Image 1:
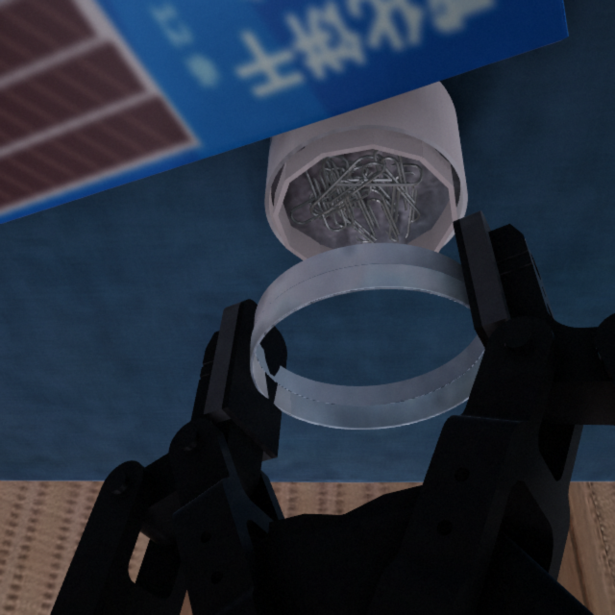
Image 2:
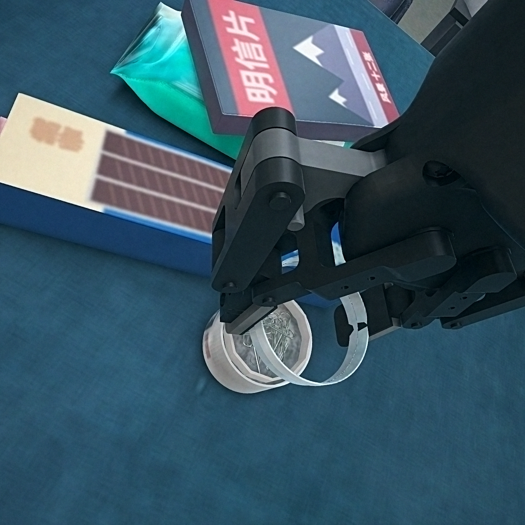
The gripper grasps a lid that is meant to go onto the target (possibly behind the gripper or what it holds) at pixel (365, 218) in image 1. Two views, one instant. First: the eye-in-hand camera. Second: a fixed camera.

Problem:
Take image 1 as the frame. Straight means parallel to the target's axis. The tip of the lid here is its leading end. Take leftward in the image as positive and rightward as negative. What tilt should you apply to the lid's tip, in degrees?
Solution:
-4°

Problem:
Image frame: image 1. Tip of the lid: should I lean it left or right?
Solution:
Right.

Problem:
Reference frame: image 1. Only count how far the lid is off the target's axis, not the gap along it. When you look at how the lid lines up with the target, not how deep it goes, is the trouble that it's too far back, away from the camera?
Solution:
Yes

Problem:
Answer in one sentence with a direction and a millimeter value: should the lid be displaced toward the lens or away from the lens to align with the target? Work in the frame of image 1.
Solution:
It should be displaced 2.9 mm toward the lens.

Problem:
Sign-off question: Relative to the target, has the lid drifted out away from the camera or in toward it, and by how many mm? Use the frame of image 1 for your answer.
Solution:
Out away from the camera, 2.9 mm
